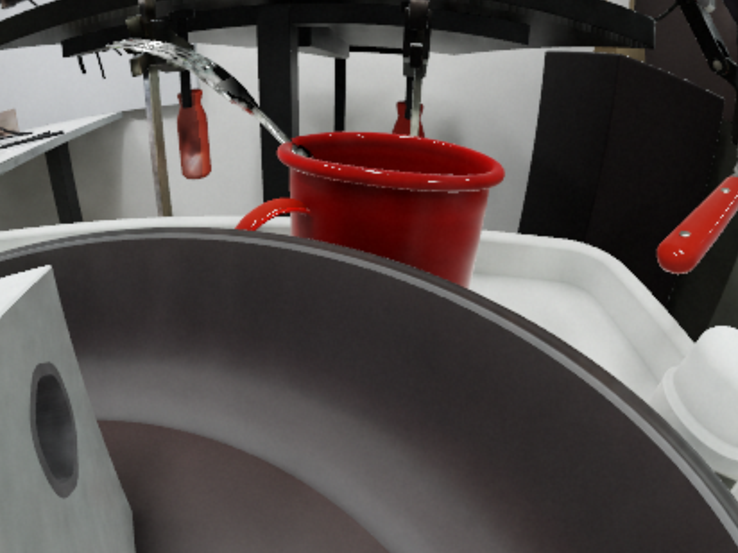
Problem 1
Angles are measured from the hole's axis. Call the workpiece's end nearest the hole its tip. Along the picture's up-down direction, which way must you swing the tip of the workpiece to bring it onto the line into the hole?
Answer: Upward
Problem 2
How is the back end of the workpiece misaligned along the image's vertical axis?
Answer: Tilted up
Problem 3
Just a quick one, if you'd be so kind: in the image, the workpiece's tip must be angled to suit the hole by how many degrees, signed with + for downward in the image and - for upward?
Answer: -20°
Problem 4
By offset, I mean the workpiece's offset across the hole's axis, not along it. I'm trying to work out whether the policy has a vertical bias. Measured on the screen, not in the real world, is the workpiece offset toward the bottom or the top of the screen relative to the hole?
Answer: Top
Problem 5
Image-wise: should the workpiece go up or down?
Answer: Down
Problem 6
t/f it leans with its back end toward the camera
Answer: true
